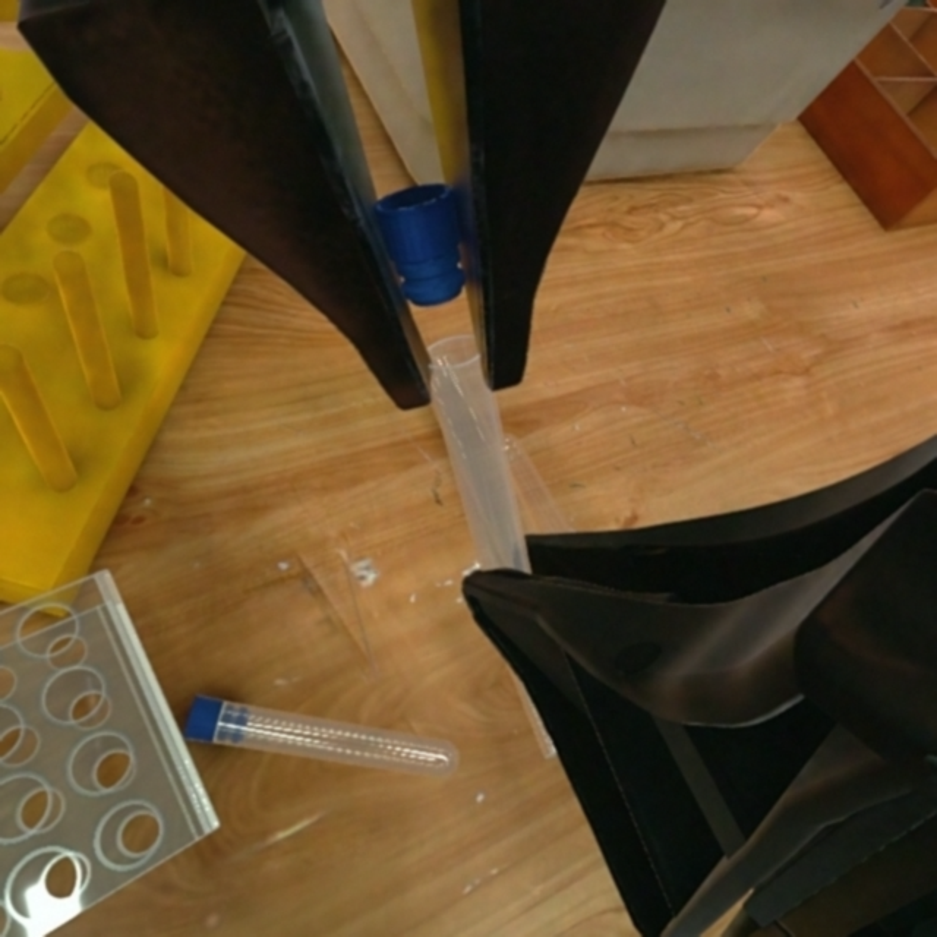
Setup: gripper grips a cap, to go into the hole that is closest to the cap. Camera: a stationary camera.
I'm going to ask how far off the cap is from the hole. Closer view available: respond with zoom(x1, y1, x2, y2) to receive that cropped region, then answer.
zoom(290, 200, 580, 490)
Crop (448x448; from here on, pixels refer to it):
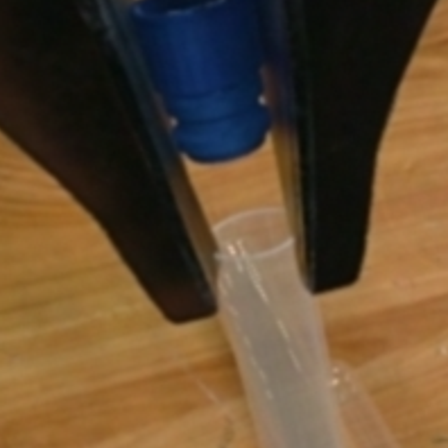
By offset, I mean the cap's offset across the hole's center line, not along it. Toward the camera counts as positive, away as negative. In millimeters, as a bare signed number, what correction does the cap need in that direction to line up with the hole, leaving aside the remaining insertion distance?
-2.7
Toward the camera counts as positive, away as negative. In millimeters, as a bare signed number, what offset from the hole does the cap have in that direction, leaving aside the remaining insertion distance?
2.7
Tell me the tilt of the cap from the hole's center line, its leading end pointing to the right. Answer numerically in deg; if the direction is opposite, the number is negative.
0.1
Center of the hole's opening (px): (252, 232)
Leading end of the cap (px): (226, 146)
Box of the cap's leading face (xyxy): [179, 125, 274, 168]
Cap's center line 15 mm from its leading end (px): (193, 10)
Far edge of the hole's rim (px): (248, 212)
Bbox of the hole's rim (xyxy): [207, 210, 299, 256]
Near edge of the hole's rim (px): (258, 254)
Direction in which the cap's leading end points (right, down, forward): [0.20, 0.78, 0.59]
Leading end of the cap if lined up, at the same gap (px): (229, 136)
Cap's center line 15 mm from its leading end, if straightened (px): (193, 10)
